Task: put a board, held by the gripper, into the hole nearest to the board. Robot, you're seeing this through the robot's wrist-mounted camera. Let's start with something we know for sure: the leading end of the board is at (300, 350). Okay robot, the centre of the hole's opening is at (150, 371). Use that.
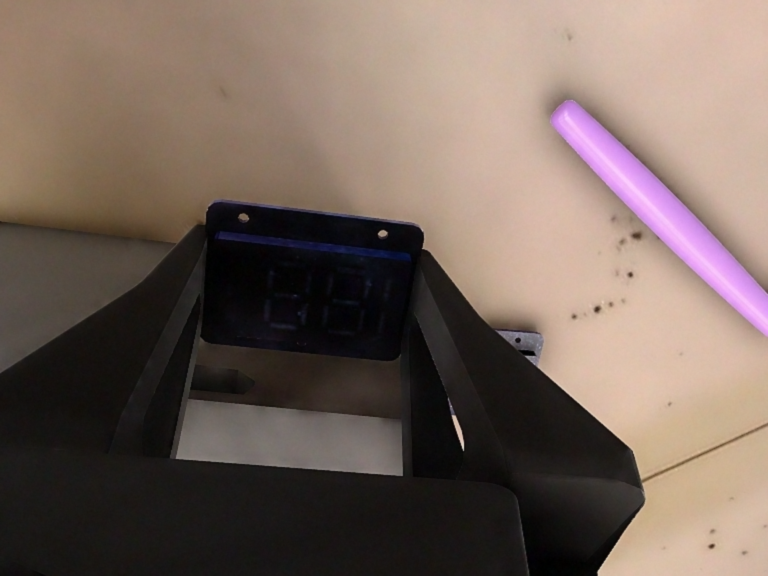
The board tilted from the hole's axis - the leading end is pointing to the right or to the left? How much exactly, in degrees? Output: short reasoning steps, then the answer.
Leading end at (300, 350)
30 mm back along its center line: (316, 226)
If it were straight, that would be at (319, 223)
The difference has a component of 2.8 px to the left
At about 4.95 px/mm, that's 2.8 / 4.95 = 0.6 mm
Its tail end leans asin(0.6 / 30) = 1° that way, so its leading end points to the right
So: Right, 1°
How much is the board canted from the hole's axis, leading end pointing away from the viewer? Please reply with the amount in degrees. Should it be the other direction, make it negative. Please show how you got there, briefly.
Leading end at (300, 350)
30 mm back along its center line: (316, 226)
If it were straight, that would be at (319, 223)
The difference has a component of 2.8 px toward the viewer
At about 1.85 px/mm, that's 2.8 / 1.85 = 1.5 mm
Its tail end leans asin(1.5 / 30) = 3° that way, so its leading end points away from the viewer
So: +3
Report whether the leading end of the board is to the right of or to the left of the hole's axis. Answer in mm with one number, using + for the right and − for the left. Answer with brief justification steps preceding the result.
Leading end at (300, 350), hole at (150, 371)
Gap along the axis ≈ 10.2 mm
Pushed straight in, it lands at (294, 390)
Its miss has a component of 145.5 px to the right
Scale that way ≈ 4.6 px/mm
Offset = 145.5 / 4.6 = 31.6 mm
So: +31.6
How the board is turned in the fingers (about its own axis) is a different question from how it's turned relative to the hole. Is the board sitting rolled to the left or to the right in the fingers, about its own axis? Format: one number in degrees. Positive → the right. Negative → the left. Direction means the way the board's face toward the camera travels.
-1
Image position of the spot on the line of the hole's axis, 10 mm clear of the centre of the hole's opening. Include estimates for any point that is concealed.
(152, 331)
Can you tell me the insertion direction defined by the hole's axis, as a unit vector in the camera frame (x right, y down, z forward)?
[-0.17, 0.89, 0.42]
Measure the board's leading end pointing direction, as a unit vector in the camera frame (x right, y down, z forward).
[-0.16, 0.87, 0.46]
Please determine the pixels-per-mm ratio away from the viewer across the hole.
2.5
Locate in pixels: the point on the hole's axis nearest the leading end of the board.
(152, 330)
